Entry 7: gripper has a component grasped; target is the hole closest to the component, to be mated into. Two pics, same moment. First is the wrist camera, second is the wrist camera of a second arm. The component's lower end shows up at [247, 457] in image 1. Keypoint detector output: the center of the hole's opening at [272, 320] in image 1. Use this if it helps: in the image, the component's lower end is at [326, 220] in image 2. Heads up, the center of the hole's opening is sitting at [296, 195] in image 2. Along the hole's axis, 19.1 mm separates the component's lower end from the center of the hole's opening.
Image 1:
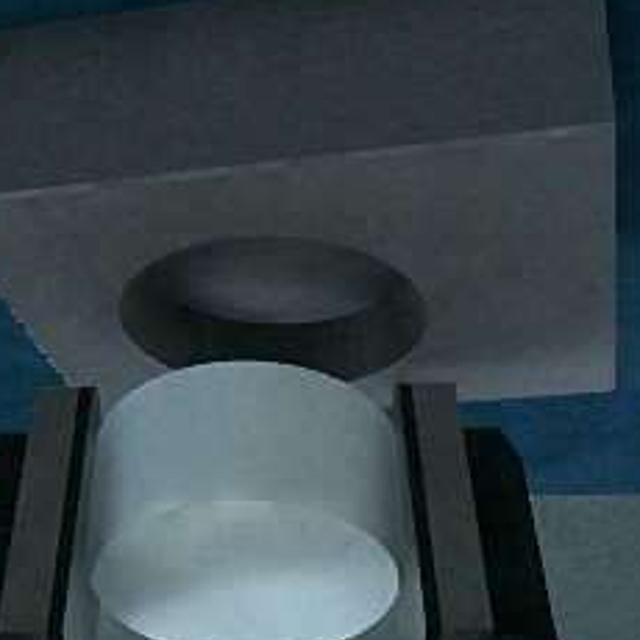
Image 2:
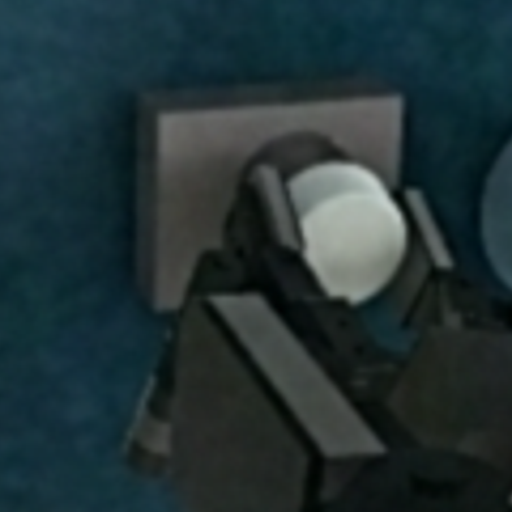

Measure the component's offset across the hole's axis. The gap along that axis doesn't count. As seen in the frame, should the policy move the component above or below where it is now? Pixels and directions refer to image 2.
Above
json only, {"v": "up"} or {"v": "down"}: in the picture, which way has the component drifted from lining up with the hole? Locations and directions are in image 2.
{"v": "down"}
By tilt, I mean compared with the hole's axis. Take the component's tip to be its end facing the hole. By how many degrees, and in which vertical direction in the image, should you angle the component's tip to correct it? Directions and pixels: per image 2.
12° down
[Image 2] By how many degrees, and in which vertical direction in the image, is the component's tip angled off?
12° up
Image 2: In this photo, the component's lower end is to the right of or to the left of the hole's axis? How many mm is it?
2 mm right
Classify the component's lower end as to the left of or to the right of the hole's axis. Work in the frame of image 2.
Right
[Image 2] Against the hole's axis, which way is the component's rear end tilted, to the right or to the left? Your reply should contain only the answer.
Left
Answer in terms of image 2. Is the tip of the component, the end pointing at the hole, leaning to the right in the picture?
Yes
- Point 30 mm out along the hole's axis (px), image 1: [265, 546]
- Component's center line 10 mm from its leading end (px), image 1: [246, 528]
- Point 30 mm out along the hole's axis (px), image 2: [333, 230]
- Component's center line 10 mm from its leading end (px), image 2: [336, 239]
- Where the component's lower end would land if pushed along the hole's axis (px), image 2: [303, 199]
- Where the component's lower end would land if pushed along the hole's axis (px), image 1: [253, 317]
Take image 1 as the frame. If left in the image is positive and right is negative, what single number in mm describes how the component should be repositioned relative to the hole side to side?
-2 mm
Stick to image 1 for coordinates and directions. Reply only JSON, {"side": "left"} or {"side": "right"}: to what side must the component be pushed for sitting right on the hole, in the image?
{"side": "right"}
